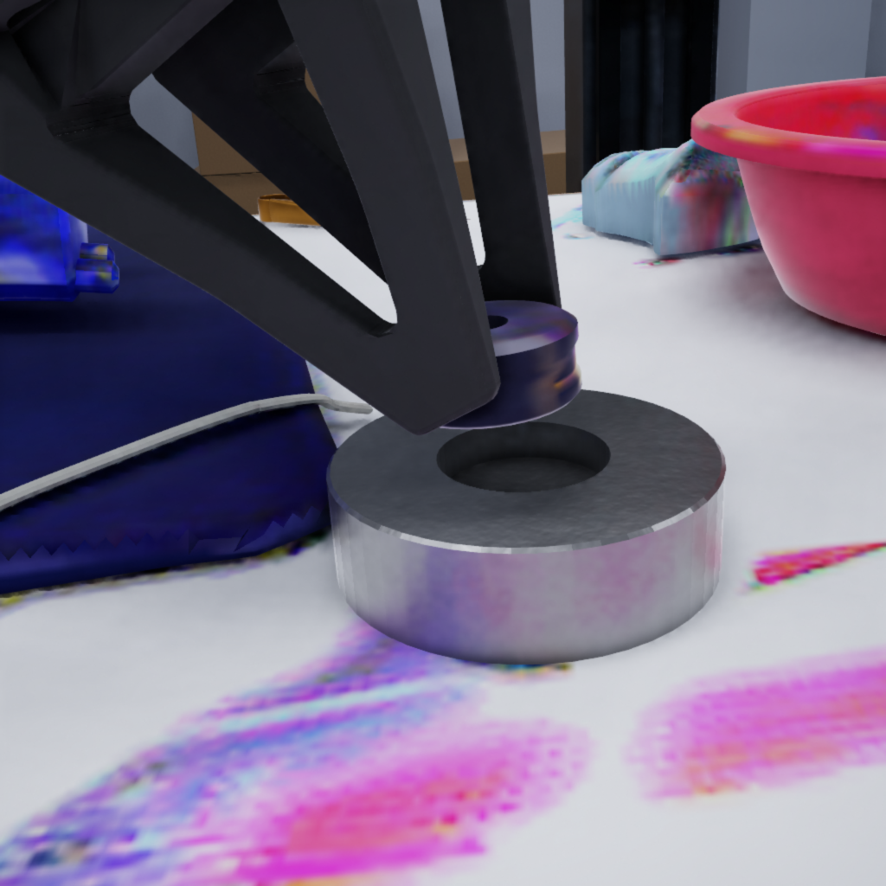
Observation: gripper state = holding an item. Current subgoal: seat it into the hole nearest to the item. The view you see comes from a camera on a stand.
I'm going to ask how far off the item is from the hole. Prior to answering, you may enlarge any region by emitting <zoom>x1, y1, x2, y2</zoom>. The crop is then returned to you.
<zoom>300, 330, 730, 760</zoom>
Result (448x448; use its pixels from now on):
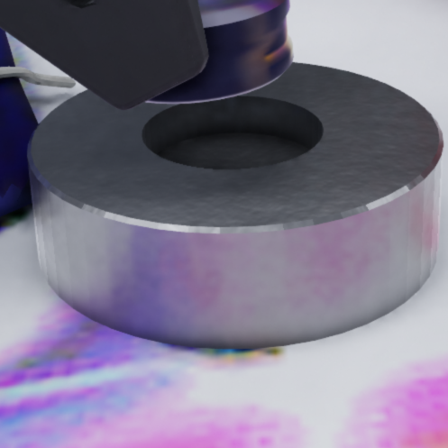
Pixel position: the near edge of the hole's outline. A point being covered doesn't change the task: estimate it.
[234, 169]
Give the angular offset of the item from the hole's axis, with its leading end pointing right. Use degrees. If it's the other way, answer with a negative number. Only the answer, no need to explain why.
+3.2
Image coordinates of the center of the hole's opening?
[231, 129]
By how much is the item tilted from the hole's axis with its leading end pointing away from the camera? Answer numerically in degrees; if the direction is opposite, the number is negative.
-1.4
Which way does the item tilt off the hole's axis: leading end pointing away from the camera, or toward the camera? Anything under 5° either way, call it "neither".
neither
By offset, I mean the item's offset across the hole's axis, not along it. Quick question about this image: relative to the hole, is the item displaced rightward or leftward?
It's displaced leftward.
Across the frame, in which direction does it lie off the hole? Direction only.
left
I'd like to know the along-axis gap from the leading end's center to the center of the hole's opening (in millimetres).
14.7 mm
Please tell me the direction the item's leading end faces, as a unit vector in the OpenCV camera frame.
[0.11, 0.92, 0.36]
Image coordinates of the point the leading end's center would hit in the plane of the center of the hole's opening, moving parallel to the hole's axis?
[199, 163]
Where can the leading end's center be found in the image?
[195, 70]
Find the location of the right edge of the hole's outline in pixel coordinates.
[323, 126]
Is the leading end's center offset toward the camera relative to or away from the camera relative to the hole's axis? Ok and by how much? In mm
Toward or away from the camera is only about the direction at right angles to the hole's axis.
toward, 11.9 mm
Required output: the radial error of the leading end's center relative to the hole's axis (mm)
13.0 mm
